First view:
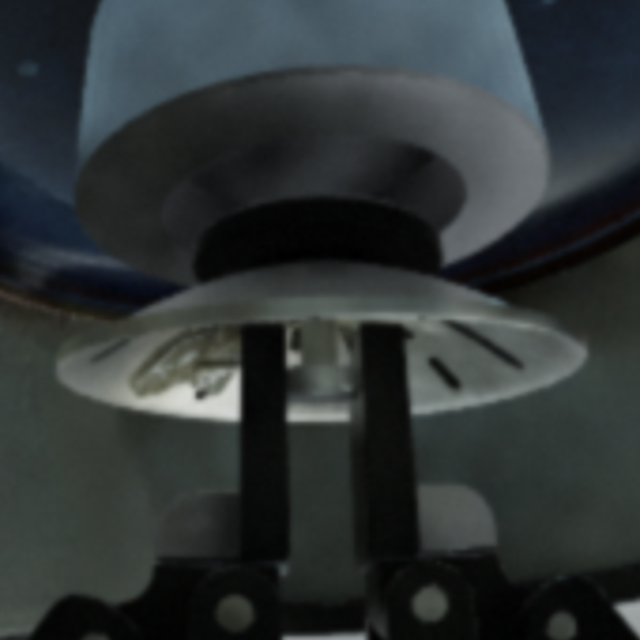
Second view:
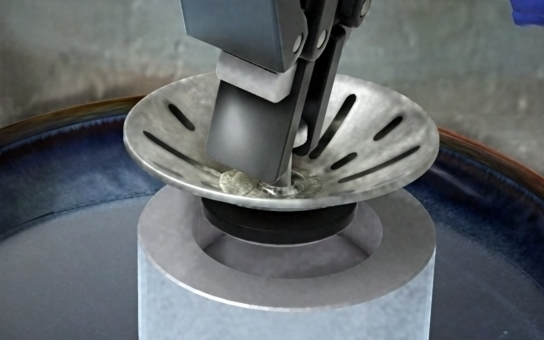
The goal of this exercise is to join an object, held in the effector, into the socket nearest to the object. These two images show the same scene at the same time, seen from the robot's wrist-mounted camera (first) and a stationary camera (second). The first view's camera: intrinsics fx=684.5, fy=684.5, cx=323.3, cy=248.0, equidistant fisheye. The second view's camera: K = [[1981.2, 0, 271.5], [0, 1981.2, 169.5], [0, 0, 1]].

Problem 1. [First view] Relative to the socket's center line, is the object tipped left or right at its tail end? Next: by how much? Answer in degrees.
Left, 3 deg
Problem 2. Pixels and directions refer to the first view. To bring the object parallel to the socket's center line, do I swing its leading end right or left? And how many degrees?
Left, 3 deg
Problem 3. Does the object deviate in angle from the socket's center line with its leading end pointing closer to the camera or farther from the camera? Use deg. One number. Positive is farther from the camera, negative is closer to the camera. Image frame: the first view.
-1
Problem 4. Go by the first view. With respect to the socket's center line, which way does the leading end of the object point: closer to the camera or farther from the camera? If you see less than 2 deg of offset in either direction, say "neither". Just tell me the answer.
neither
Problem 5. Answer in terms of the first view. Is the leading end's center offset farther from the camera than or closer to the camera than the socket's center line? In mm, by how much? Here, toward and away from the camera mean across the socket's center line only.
Farther, 3 mm
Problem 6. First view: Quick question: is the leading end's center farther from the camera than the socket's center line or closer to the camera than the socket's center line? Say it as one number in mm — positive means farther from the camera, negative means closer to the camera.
+3
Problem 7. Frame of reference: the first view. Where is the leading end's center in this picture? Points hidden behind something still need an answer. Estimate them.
(316, 236)
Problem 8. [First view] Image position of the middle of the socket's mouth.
(315, 216)
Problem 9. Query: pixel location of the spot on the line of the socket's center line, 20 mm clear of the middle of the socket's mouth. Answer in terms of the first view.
(326, 330)
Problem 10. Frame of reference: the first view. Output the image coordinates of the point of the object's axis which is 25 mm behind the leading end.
(321, 381)
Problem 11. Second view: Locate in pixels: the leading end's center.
(278, 217)
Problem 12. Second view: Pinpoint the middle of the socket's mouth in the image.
(287, 227)
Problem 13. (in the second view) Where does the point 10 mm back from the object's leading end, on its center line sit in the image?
(279, 184)
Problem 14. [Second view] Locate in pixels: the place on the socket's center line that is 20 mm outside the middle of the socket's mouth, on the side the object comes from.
(289, 162)
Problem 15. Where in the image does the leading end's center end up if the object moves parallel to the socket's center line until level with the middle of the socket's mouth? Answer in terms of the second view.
(278, 225)
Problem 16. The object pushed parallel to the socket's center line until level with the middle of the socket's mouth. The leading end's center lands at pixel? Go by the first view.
(315, 223)
